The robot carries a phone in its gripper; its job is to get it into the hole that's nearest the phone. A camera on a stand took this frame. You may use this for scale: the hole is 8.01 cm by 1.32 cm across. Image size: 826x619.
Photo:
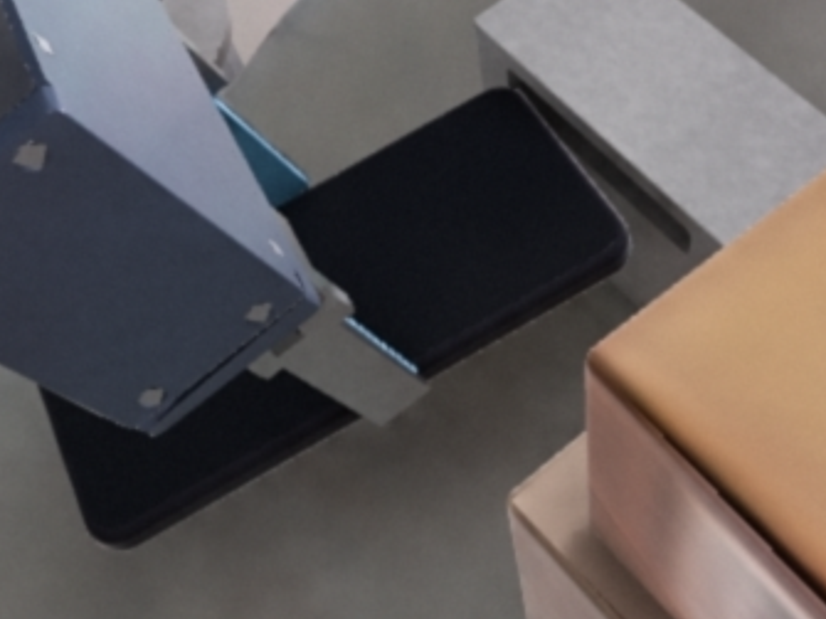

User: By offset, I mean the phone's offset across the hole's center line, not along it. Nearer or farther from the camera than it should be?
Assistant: nearer
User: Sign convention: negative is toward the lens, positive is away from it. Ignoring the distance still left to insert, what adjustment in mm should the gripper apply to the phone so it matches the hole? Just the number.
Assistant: 4.1
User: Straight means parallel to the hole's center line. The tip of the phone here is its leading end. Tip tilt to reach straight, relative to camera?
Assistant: 9.3° away from the camera.
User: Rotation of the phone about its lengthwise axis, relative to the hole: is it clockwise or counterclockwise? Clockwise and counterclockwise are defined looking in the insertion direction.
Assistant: counterclockwise
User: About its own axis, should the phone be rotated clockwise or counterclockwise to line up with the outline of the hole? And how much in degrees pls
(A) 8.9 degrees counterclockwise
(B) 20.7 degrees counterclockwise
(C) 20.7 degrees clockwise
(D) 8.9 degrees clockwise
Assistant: D
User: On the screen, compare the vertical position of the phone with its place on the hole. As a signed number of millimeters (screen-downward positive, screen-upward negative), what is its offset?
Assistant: -2.7 mm
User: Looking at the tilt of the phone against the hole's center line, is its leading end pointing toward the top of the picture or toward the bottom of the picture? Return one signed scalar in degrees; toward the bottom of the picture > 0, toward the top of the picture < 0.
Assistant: 7.1
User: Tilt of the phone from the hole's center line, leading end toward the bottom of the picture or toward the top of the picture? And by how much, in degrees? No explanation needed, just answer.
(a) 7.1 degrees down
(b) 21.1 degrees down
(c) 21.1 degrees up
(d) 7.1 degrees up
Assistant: a
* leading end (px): [574, 161]
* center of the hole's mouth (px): [594, 158]
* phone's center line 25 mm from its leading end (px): [499, 204]
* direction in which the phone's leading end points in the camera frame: [0.87, -0.49, 0.06]
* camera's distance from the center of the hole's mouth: 38.4 cm
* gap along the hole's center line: 7.4 mm
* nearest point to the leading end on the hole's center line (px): [575, 172]
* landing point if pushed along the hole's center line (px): [593, 147]
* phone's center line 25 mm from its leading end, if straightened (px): [507, 211]
